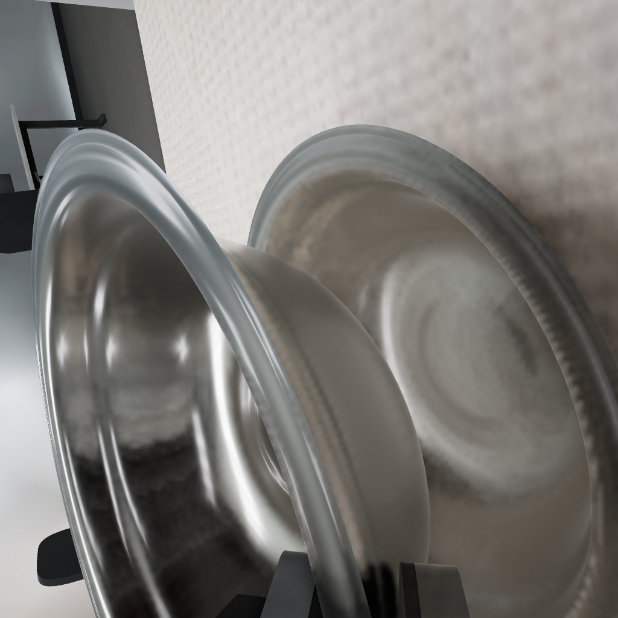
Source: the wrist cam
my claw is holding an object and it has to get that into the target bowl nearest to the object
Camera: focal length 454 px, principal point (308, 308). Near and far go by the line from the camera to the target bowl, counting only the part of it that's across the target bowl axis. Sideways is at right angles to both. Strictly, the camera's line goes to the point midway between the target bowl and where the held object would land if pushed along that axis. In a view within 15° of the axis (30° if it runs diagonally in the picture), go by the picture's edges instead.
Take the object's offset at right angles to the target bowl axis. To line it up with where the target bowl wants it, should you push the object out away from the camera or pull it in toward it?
Pull in
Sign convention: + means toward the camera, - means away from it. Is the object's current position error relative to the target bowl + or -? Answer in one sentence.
The error is -.
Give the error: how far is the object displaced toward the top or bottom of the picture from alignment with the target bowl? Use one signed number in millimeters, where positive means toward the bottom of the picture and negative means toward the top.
+1 mm
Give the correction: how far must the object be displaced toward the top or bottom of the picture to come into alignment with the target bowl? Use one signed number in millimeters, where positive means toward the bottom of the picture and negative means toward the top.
-1 mm
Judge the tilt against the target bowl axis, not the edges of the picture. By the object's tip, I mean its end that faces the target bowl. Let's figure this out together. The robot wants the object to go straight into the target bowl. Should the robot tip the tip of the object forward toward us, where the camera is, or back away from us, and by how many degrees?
Forward toward us, 11.1 degrees.
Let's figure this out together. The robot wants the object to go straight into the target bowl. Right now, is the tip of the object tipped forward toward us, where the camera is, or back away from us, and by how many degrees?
Back away from us, 11.1 degrees.
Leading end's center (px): (301, 430)
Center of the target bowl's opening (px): (354, 404)
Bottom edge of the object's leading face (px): (356, 575)
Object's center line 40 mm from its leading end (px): (145, 496)
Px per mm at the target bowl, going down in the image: 4.0
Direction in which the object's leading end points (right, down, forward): [0.75, -0.15, 0.64]
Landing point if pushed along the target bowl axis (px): (344, 412)
